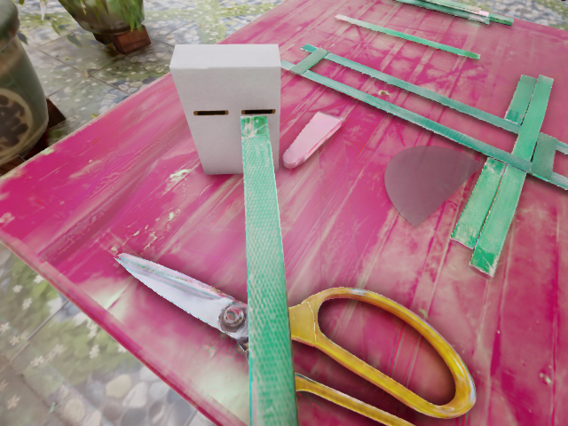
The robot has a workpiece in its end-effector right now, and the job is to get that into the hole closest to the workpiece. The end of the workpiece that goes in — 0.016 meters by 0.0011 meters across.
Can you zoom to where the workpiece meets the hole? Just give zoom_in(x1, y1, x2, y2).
zoom_in(200, 70, 320, 190)
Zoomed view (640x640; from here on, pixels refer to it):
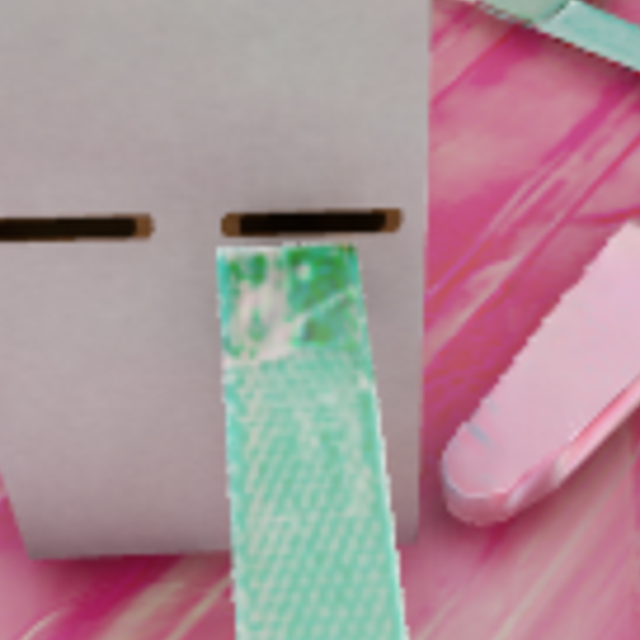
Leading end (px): (286, 248)
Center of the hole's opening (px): (312, 223)
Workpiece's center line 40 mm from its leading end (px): (302, 534)
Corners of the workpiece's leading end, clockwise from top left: (218, 248), (353, 241), (354, 248), (219, 255)
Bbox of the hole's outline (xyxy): [236, 211, 386, 235]
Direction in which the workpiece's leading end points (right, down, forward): [-0.09, -0.87, 0.49]
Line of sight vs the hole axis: 36.2°
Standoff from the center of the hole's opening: 12 mm
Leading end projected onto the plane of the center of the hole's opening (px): (284, 178)
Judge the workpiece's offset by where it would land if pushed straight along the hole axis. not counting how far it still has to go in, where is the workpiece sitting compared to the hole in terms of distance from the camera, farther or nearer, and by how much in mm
nearer, 6 mm
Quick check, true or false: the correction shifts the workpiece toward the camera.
False
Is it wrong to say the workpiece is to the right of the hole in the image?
Yes
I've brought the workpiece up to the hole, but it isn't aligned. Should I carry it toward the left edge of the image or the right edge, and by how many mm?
The right edge, 3 mm
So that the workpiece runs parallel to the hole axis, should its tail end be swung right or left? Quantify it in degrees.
Left, 0.7°
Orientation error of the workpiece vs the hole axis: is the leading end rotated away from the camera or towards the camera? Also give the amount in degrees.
Towards, 2.8°
